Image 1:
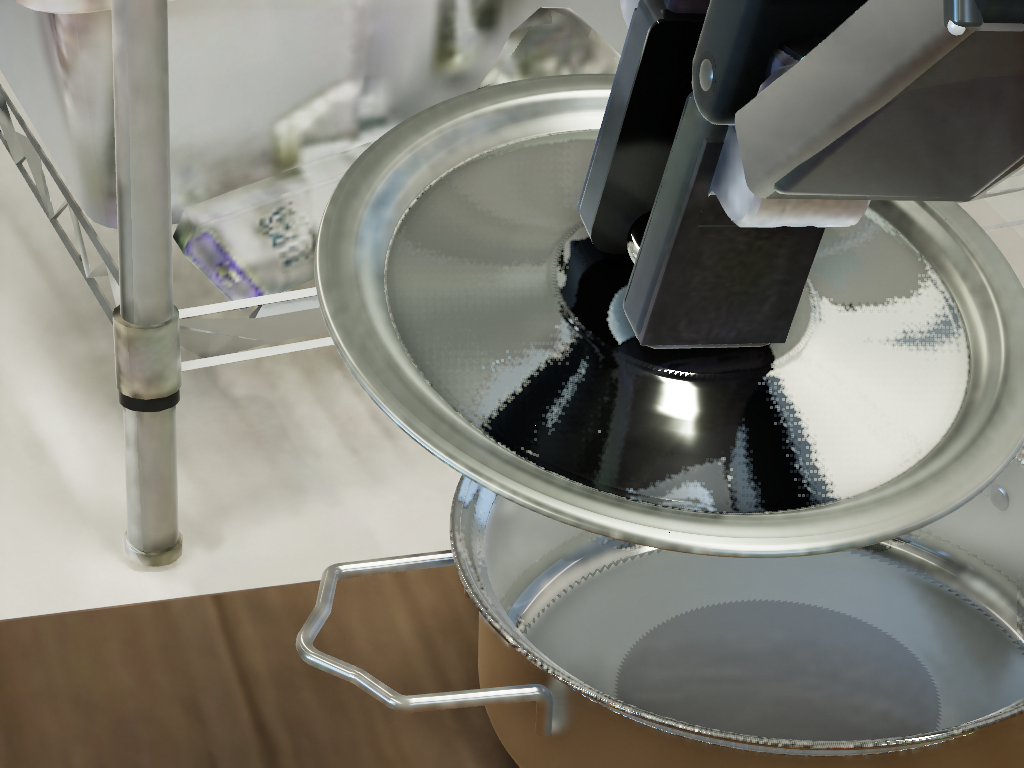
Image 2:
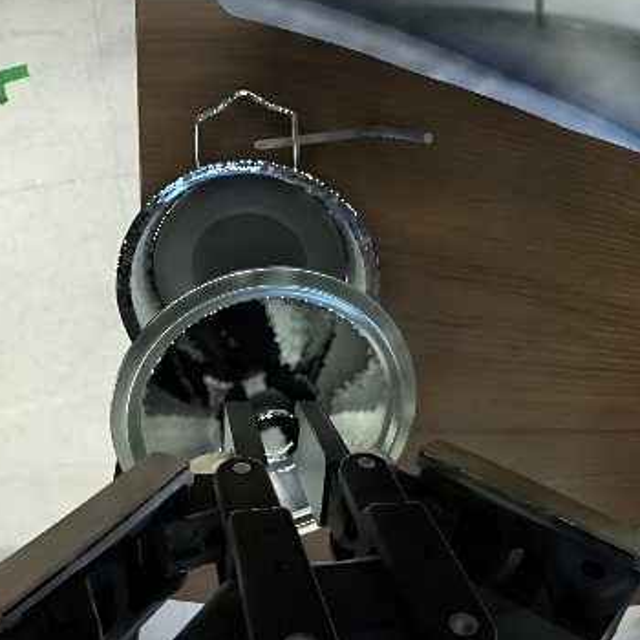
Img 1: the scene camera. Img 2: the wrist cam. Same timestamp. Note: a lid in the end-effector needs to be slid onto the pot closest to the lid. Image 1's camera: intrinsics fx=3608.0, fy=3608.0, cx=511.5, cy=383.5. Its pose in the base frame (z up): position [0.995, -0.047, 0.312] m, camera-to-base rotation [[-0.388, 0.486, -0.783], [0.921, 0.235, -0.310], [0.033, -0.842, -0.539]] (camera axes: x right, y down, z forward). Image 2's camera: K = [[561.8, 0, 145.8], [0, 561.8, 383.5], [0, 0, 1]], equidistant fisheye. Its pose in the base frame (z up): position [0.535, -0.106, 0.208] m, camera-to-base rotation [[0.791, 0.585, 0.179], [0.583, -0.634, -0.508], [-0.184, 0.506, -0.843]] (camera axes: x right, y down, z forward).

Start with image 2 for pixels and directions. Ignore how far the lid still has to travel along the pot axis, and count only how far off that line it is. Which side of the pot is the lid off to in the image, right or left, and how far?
Right, 7.9 mm
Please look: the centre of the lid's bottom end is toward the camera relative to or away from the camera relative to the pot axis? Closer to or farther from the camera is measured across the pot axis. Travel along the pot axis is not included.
away
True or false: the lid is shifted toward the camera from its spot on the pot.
False
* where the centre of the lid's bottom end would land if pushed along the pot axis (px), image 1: [659, 586]
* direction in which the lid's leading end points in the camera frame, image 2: [0.02, -0.44, 0.90]
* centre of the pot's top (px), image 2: [247, 295]
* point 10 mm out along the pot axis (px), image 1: [798, 473]
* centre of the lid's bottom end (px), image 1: [678, 312]
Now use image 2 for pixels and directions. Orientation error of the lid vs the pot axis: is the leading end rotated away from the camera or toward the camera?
away
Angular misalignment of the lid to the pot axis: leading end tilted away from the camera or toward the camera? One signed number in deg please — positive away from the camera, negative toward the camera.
5
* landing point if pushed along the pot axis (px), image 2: [267, 352]
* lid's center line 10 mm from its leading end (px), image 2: [273, 434]
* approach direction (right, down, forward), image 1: [-0.03, 0.84, 0.54]
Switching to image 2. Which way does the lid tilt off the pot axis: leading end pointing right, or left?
left
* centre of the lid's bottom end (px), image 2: [267, 418]
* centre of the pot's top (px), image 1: [792, 530]
